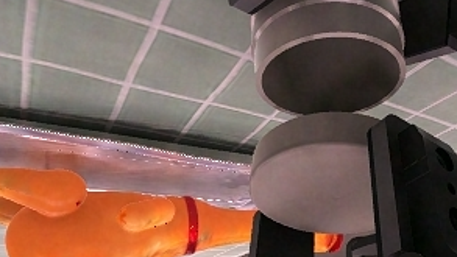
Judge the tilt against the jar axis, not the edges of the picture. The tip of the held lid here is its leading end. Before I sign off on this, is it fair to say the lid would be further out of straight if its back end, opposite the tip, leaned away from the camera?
No
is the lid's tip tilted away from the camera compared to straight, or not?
yes
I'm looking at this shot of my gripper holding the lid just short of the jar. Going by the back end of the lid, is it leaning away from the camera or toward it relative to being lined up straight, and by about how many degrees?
Toward the camera, 14.5°
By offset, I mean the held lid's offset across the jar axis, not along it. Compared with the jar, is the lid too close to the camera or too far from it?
Too far
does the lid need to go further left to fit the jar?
no
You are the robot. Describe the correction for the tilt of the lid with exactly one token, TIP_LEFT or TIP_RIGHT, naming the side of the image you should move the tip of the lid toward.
TIP_LEFT
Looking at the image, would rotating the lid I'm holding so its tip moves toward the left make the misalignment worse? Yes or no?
No
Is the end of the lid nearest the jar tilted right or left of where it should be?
right
